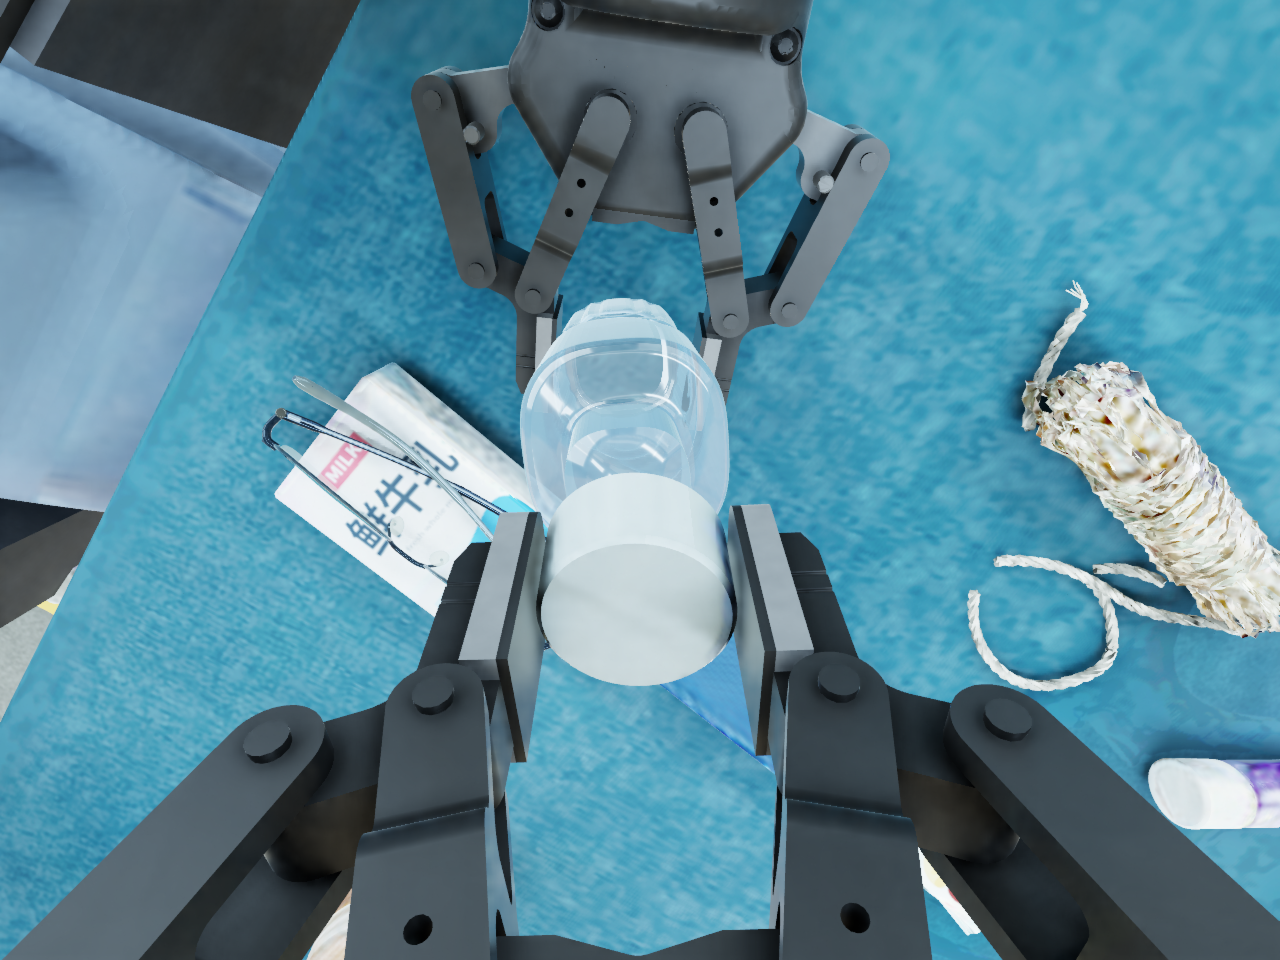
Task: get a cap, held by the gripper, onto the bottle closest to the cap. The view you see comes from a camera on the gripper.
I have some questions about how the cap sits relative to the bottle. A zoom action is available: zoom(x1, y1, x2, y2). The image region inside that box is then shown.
zoom(490, 370, 890, 770)
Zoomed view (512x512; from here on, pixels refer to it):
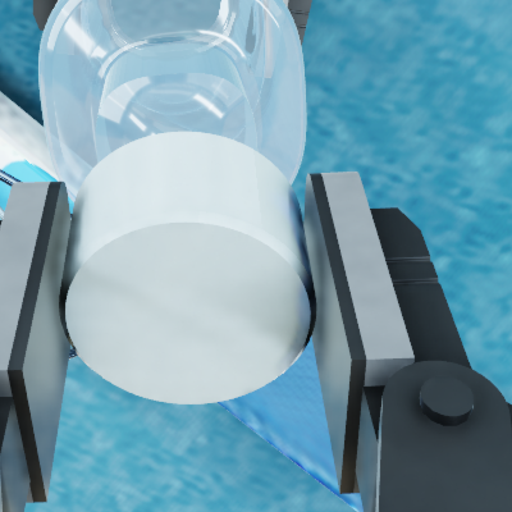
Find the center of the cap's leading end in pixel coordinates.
[187, 229]
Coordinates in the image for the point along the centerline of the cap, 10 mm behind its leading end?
[187, 276]
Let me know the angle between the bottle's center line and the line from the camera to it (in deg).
18.1
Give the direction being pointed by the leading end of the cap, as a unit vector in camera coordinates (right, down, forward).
[0.00, -0.56, 0.83]
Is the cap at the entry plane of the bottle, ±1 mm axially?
No
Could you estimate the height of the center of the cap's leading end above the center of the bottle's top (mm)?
13
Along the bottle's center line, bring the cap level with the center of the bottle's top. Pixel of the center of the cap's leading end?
[185, 199]
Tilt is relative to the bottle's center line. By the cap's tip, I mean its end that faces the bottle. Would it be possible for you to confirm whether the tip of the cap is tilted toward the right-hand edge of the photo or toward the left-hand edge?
It is tilted toward the right-hand edge.
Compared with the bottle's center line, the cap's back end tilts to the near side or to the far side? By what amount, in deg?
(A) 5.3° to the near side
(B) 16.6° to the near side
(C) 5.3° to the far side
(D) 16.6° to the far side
D
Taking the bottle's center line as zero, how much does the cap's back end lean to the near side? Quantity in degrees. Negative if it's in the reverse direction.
-16.6
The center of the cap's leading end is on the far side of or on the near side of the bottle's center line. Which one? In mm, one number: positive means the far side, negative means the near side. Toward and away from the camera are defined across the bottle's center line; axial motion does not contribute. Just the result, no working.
8
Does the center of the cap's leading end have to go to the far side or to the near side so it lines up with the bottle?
Near side
